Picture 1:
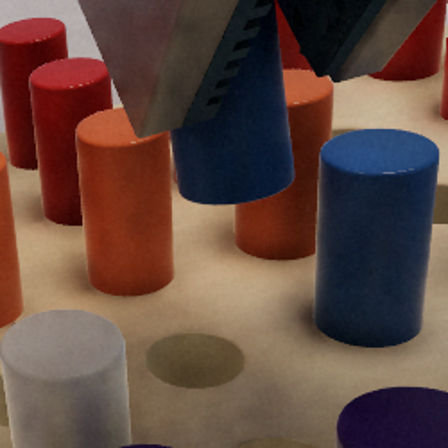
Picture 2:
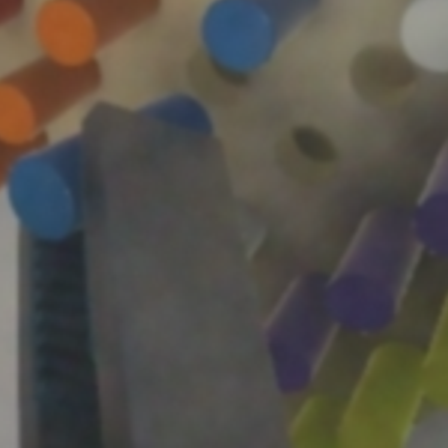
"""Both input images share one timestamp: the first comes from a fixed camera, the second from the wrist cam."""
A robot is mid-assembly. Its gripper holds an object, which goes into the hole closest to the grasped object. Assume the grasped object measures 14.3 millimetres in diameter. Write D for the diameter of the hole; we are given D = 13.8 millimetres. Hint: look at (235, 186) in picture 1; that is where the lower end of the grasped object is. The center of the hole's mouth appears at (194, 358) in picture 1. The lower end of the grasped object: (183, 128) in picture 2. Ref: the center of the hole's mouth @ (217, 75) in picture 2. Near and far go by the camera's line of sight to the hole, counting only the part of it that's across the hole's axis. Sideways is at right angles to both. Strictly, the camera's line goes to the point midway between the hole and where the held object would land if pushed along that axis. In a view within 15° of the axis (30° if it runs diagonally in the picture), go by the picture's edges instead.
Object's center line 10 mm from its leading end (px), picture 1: (226, 116)
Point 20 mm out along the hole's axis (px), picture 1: (191, 246)
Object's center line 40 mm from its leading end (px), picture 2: (39, 199)
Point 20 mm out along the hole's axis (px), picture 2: (178, 109)
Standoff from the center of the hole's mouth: 30.5 mm
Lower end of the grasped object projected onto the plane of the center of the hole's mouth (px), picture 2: (242, 73)
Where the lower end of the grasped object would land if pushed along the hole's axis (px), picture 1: (236, 365)

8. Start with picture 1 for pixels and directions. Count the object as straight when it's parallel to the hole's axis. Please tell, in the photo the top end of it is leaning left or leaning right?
left

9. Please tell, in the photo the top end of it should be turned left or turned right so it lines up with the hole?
right

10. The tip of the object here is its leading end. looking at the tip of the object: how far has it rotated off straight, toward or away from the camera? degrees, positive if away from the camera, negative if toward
-8.0°

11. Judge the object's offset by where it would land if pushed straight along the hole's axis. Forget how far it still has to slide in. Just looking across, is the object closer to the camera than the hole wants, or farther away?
closer

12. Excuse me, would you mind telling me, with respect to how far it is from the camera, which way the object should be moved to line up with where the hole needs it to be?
Farther from the camera
